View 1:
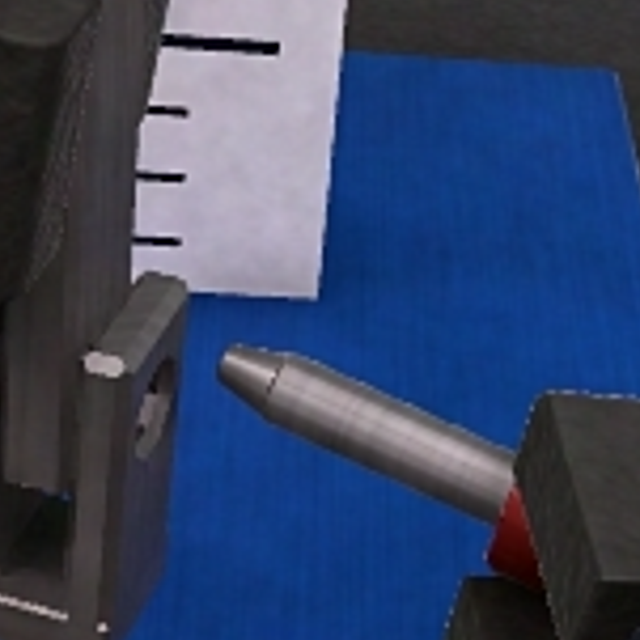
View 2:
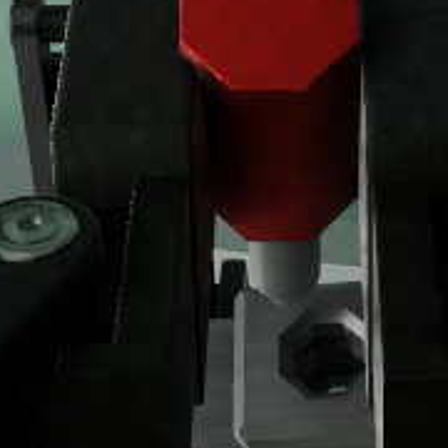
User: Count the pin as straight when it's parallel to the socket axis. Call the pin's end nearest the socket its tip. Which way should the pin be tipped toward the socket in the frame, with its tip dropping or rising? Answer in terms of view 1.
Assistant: dropping

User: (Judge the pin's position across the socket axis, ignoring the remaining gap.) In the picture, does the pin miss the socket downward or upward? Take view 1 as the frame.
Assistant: It misses upward in the picture.

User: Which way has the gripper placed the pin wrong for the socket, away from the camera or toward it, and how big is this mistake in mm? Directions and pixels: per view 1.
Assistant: Away from the camera, 1 mm.

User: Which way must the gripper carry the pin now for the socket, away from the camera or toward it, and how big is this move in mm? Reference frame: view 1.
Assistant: Toward the camera, 1 mm.

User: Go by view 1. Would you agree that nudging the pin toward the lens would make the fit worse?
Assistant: No
